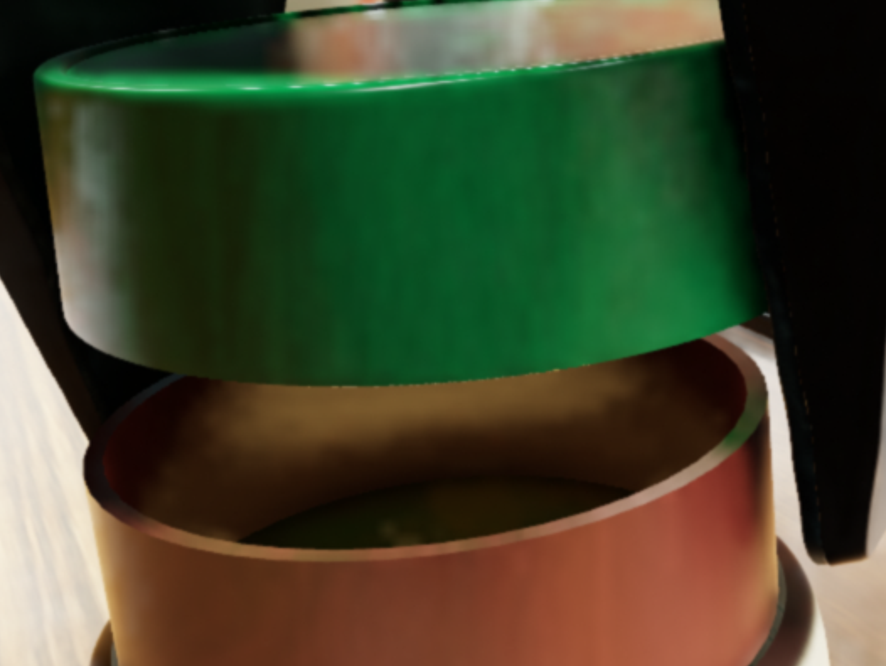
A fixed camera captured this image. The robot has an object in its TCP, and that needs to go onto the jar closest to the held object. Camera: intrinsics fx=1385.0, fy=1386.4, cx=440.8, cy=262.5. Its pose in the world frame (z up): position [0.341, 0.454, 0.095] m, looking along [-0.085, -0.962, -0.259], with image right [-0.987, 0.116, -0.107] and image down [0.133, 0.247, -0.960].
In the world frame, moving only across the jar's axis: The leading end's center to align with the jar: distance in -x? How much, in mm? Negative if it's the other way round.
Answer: -4
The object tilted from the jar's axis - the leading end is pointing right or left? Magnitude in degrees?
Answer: 2 degrees left
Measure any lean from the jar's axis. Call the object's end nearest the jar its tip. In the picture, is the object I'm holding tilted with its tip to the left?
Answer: Yes
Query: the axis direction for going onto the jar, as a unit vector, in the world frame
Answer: [0.00, 0.00, -1.00]
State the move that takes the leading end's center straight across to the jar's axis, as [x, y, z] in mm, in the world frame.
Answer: [3.8, 6.4, 0.0]
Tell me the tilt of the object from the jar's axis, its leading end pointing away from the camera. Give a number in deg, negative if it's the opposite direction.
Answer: 0
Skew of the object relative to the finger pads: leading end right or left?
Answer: Left
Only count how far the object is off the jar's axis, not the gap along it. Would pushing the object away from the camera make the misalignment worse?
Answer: Yes
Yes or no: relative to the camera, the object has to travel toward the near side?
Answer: Yes
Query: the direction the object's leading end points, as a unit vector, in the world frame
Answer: [0.03, -0.01, -1.00]
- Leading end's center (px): [444, 256]
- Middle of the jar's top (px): [423, 400]
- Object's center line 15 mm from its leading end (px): [431, 91]
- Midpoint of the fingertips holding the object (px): [474, 498]
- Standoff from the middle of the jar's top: 11 mm
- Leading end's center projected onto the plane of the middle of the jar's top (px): [457, 371]
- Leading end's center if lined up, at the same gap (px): [409, 279]
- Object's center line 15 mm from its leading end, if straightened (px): [426, 91]
